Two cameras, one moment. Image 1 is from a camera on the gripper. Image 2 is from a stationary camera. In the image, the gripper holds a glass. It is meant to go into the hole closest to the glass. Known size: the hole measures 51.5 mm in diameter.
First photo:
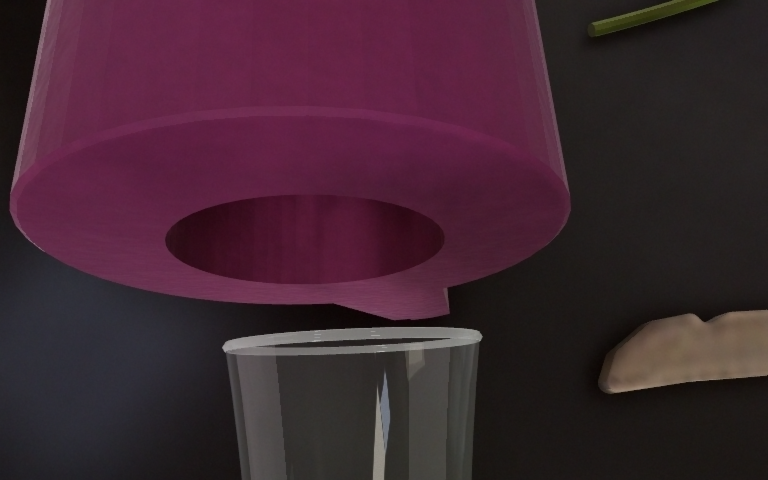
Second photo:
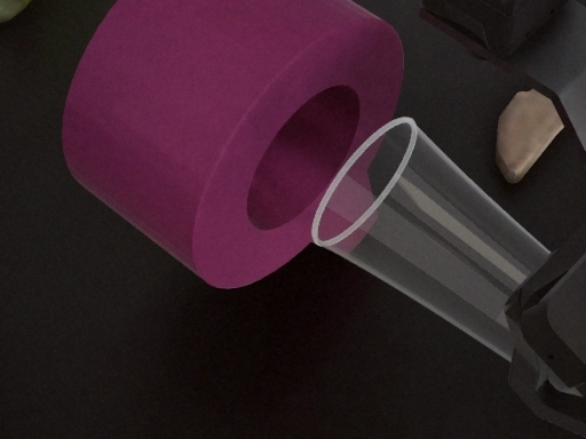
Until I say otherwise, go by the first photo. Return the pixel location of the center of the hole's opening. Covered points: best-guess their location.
(309, 249)
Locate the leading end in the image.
(354, 339)
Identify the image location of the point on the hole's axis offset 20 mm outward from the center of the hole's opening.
(310, 355)
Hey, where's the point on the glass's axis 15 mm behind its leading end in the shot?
(356, 422)
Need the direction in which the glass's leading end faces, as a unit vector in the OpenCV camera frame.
[-0.05, -0.97, 0.24]
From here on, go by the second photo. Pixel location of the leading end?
(363, 181)
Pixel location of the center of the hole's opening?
(304, 159)
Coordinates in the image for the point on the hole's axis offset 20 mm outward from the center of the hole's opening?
(355, 193)
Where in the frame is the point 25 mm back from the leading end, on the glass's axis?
(426, 229)
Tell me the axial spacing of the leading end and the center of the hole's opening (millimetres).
16.7
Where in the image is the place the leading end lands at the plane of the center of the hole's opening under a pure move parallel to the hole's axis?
(322, 152)
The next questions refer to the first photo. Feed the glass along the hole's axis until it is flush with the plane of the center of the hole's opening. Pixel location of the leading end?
(351, 255)
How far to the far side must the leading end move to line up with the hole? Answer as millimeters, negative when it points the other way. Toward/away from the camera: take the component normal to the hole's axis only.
-4.2
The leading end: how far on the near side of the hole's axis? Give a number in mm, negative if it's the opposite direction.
-4.2
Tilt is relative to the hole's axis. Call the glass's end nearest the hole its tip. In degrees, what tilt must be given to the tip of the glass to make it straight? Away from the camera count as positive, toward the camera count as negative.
+5°
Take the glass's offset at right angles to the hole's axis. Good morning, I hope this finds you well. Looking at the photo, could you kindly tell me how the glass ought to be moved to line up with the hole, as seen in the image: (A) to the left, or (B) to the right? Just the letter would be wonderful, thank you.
A
